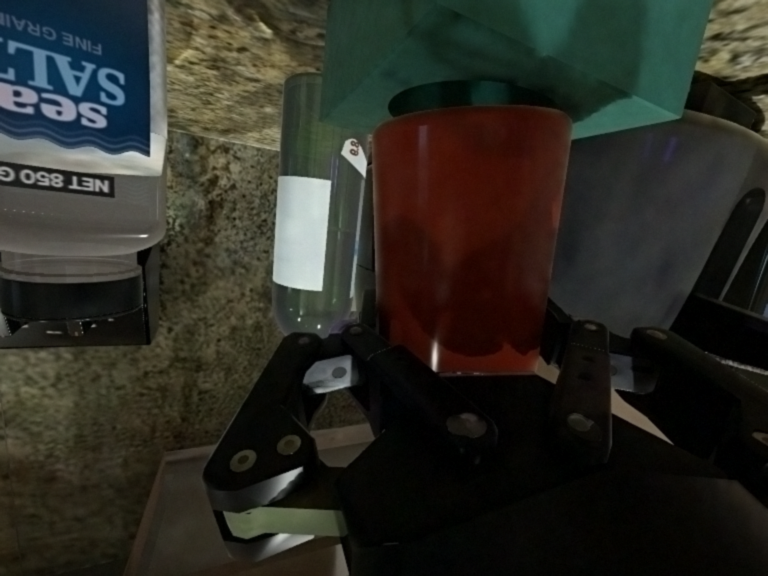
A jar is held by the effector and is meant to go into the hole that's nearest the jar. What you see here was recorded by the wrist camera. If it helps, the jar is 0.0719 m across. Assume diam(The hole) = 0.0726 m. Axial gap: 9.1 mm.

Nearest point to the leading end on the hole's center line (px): (466, 139)
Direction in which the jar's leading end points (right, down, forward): [-0.02, -0.95, -0.32]
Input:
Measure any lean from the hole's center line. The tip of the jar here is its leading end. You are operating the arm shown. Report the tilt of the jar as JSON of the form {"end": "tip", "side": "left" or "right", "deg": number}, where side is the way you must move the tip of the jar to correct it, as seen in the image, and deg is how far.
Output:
{"end": "tip", "side": "right", "deg": 6}
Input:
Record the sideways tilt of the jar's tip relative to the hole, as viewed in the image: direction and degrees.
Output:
Left, 6°
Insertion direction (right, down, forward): [0.12, -0.97, -0.19]
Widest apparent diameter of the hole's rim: 174 px
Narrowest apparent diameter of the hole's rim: 60 px
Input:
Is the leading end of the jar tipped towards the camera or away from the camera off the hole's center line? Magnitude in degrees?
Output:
Towards, 9°
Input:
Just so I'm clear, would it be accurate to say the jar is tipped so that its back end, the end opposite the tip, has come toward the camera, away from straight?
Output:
No
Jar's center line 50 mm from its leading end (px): (459, 252)
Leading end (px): (466, 122)
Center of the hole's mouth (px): (469, 117)
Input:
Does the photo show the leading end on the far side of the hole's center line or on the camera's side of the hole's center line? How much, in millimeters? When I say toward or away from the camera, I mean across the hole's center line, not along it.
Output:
Camera's side, 22.9 mm
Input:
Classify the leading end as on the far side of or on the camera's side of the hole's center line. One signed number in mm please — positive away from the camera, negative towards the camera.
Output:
-22.9
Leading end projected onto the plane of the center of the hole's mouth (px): (470, 96)
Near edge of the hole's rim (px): (476, 80)
